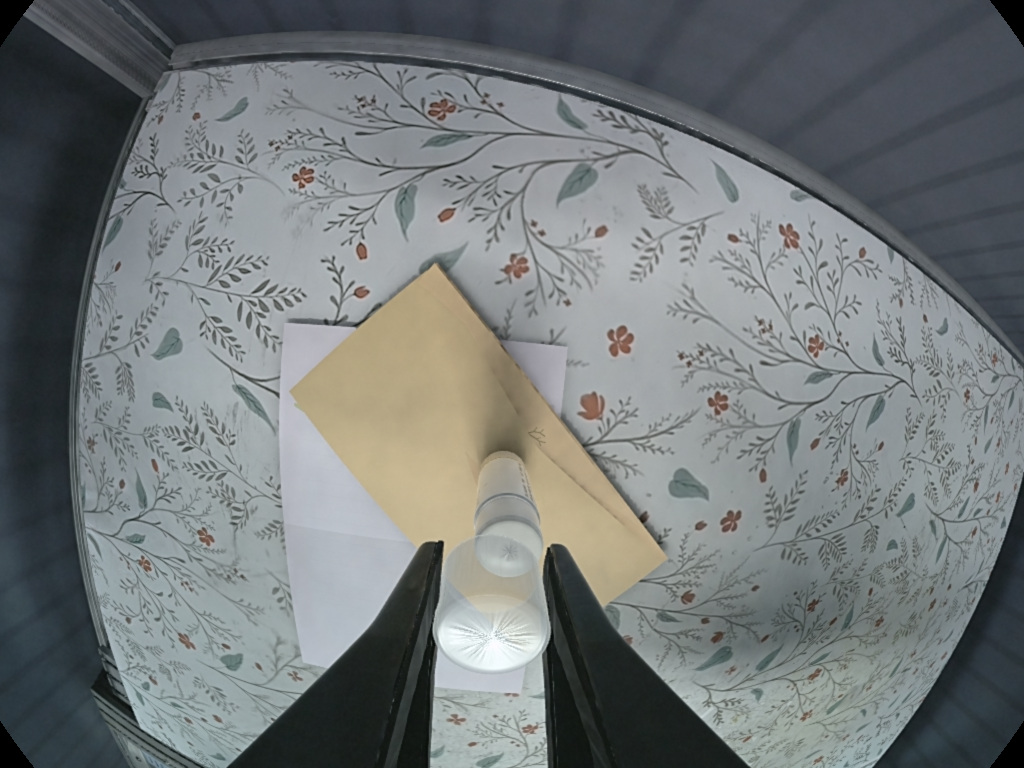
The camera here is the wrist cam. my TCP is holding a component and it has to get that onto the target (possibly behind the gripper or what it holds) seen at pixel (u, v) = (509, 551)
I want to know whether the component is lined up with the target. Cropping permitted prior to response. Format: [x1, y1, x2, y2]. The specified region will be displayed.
[340, 450, 570, 680]
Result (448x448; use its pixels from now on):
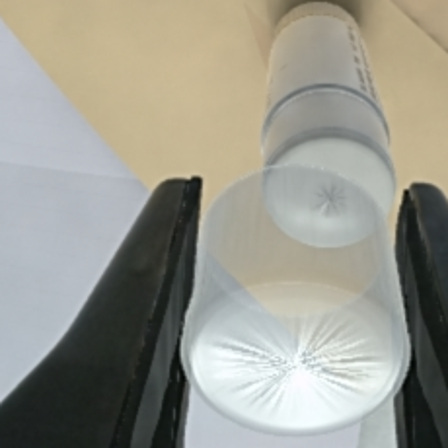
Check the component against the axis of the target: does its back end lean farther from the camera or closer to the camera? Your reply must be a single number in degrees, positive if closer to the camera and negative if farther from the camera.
-2
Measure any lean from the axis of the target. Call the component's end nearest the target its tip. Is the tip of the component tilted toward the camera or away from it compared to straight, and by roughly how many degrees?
Toward the camera, 2°
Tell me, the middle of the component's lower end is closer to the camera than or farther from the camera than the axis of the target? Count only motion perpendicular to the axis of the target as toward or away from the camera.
closer
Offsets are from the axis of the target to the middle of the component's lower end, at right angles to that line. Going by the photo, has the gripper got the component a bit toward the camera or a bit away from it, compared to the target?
A bit toward the camera, 7 mm.
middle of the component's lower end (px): (295, 245)
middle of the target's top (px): (330, 198)
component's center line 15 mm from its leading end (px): (295, 311)
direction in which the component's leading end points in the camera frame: [-0.04, -0.12, 0.99]
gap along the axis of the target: 27 mm
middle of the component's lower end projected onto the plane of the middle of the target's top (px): (295, 162)
